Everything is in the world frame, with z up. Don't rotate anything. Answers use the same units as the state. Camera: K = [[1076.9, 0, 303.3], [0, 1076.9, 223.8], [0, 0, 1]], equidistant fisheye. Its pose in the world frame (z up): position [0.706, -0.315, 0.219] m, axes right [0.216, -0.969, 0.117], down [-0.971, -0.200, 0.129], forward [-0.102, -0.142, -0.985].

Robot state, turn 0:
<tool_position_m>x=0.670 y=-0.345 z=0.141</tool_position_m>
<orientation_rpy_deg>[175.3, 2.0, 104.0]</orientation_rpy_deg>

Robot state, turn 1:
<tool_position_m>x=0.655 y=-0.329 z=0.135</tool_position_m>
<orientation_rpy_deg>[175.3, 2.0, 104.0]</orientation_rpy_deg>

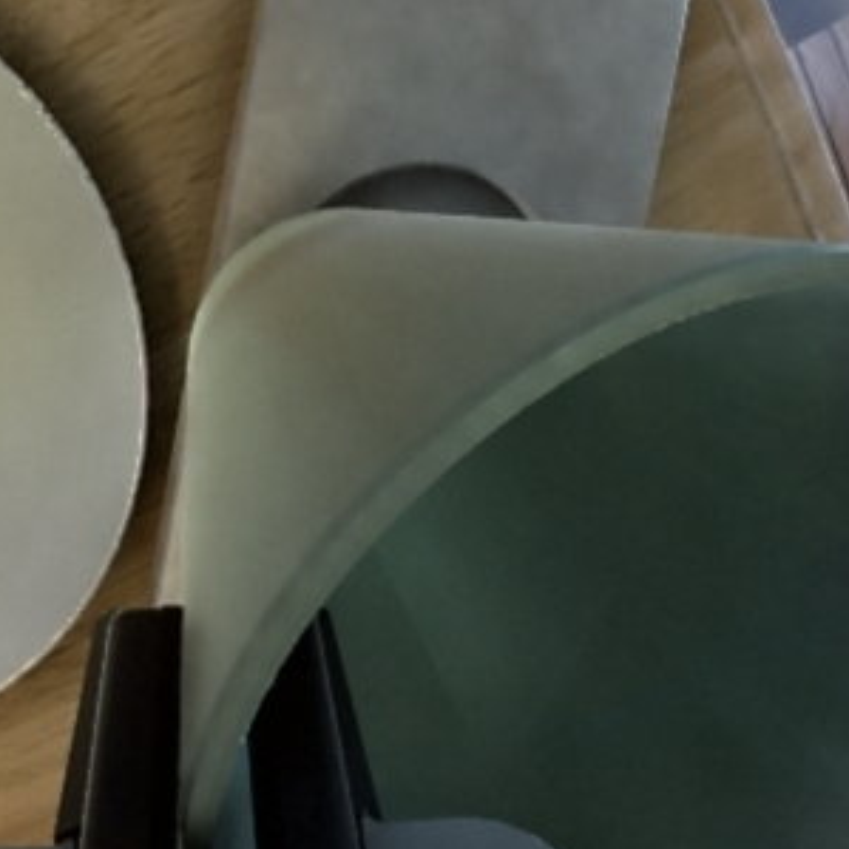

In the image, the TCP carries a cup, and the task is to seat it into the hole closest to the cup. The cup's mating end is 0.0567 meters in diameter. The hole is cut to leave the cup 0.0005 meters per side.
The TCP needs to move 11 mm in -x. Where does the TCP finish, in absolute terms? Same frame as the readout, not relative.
x=0.644 y=-0.329 z=0.135
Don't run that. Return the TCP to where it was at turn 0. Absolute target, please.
x=0.670 y=-0.345 z=0.141
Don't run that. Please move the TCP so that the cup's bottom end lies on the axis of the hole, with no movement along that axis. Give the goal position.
x=0.664 y=-0.344 z=0.135
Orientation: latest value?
[175.3, 2.0, 104.0]
